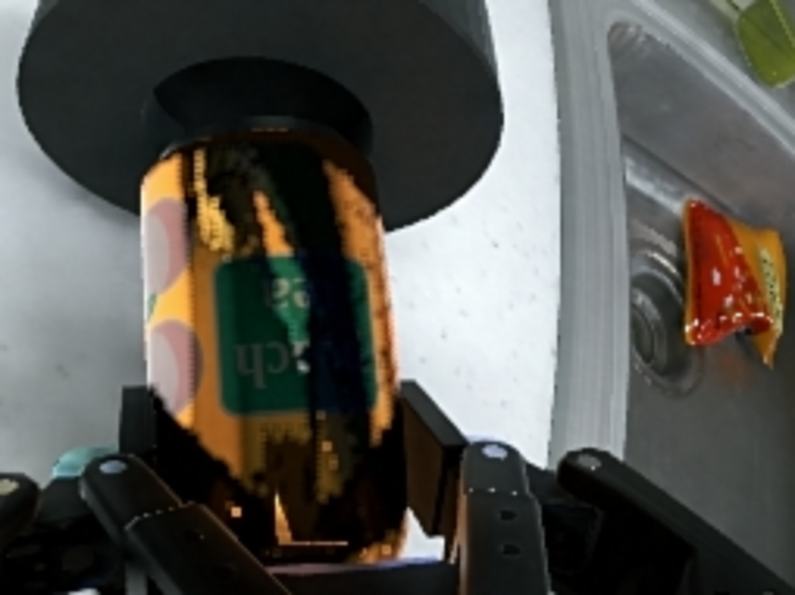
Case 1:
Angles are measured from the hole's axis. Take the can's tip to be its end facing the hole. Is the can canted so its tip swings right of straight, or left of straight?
Left
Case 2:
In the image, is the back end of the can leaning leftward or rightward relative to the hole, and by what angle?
Rightward, 9°
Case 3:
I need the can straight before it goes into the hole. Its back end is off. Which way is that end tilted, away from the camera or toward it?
Away from the camera.
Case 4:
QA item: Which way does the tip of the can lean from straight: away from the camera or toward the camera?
The tip leans 8° toward the camera.
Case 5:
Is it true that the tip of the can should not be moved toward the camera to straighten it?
Yes
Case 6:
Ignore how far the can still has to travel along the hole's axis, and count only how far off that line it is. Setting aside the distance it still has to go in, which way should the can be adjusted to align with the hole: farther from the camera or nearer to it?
Nearer
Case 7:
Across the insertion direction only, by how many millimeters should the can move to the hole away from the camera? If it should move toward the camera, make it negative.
-2.7 mm
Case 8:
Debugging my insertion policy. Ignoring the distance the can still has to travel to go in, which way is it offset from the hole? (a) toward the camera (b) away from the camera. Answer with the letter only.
b
